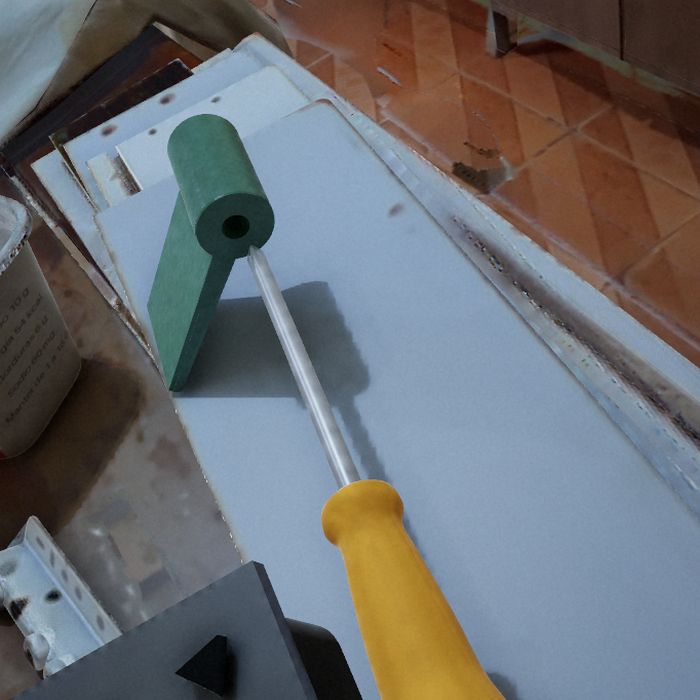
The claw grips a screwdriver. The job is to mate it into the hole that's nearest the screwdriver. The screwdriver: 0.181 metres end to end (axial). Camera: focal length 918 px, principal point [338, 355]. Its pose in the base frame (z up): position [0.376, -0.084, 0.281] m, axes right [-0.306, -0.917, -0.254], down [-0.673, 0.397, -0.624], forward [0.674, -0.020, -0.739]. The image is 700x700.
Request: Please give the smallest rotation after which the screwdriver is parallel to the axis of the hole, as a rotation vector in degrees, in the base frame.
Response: [0, -1, 0]

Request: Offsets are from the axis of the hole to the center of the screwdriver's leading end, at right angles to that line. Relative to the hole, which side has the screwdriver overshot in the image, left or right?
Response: Right

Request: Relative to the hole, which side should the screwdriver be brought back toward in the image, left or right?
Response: Left

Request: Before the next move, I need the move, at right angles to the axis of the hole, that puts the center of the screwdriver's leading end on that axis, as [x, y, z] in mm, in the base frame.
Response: [0.0, 1.7, 4.9]

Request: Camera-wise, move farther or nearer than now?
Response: Nearer

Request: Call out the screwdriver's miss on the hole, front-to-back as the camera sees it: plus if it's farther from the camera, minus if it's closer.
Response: +5 mm

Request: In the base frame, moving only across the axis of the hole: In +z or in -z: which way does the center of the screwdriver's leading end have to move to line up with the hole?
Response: +z

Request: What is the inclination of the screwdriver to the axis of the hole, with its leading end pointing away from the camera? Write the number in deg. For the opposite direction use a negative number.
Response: +1

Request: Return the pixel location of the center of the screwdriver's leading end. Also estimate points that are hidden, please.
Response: [250, 245]

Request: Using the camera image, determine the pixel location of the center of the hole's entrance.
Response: [235, 227]

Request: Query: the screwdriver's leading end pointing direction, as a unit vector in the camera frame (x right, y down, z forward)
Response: [-0.31, -0.66, 0.68]

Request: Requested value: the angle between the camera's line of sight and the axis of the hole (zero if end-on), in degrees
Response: 38°

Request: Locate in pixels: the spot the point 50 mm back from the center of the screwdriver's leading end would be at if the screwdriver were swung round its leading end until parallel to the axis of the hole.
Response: [303, 374]

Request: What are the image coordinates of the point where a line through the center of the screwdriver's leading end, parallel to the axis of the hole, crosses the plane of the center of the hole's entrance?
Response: [247, 237]

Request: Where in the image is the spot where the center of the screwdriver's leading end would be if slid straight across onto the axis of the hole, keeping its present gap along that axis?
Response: [238, 234]
